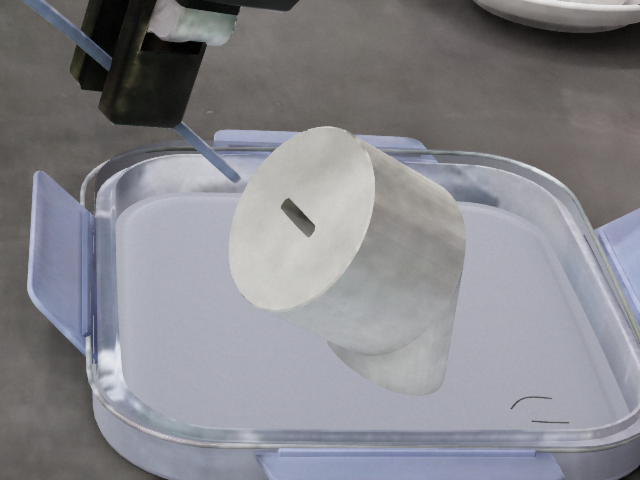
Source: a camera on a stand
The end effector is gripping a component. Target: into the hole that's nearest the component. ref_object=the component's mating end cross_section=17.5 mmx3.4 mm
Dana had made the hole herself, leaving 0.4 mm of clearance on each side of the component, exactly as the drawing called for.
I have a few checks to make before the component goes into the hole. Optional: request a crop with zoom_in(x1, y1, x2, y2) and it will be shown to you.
zoom_in(100, 60, 380, 340)
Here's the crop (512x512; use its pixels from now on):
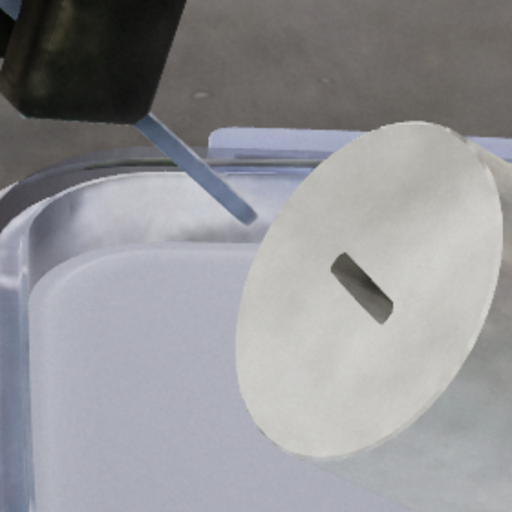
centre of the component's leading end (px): [243, 210]
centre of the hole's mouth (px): [362, 287]
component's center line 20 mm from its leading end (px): [164, 144]
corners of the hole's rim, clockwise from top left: [343, 249], [397, 306], [381, 327], [327, 270]
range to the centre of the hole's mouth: 49.0 cm
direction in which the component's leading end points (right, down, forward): [0.53, 0.45, 0.72]
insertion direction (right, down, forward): [0.67, 0.34, 0.66]
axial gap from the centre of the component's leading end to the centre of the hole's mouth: 27.5 mm
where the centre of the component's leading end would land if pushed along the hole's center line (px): [367, 275]
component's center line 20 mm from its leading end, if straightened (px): [146, 159]
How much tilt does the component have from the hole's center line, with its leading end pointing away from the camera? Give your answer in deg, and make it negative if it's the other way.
5.7
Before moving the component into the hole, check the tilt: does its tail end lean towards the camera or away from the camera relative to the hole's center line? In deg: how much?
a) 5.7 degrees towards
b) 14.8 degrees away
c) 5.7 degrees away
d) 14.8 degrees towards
a
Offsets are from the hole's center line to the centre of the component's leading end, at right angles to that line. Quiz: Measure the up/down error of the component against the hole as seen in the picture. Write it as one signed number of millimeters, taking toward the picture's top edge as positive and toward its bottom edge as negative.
+2.1 mm
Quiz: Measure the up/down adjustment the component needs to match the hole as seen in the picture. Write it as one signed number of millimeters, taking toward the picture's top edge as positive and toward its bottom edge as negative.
-2.1 mm
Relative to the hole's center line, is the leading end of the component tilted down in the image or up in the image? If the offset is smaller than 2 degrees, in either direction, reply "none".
down
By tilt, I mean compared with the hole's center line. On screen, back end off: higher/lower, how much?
Higher, 8.9°
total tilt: 10.6 degrees
